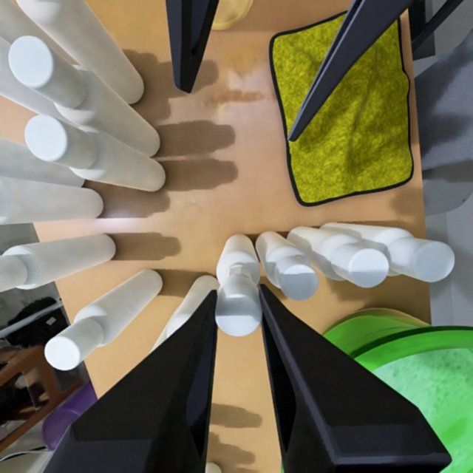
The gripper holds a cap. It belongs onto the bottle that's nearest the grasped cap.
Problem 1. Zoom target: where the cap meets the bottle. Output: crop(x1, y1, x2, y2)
crop(180, 250, 280, 350)
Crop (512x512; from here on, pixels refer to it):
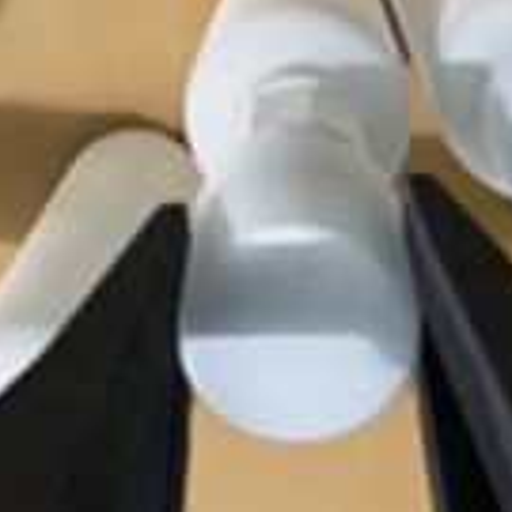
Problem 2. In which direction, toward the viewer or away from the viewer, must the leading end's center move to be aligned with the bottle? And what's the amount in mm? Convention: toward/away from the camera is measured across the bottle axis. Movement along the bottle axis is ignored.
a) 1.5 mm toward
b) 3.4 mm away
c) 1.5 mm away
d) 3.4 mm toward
a
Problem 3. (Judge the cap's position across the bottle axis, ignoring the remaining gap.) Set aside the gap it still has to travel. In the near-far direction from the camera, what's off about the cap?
It's too far from the camera.
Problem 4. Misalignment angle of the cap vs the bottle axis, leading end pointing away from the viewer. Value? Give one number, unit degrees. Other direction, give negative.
-5
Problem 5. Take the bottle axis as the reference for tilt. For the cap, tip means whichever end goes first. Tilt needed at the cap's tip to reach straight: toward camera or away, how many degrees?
Away, 5°
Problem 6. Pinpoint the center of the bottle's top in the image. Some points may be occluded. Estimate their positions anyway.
(298,190)
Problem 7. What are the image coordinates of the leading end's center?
(297,224)
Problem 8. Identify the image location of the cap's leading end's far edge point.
(295,315)
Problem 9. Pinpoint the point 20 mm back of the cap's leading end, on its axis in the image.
(298,324)
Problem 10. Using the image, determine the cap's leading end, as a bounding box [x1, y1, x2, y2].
[194, 129, 400, 314]
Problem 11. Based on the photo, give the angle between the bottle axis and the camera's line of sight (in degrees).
23 deg
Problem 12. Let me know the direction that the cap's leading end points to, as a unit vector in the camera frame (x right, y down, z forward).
[0.00, -0.23, 0.97]
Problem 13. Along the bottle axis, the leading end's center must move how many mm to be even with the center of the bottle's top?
6.6 mm
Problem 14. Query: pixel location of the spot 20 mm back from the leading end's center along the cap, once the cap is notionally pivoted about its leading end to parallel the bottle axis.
(295,310)
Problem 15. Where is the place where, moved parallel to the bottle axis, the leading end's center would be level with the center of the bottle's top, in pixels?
(297,202)
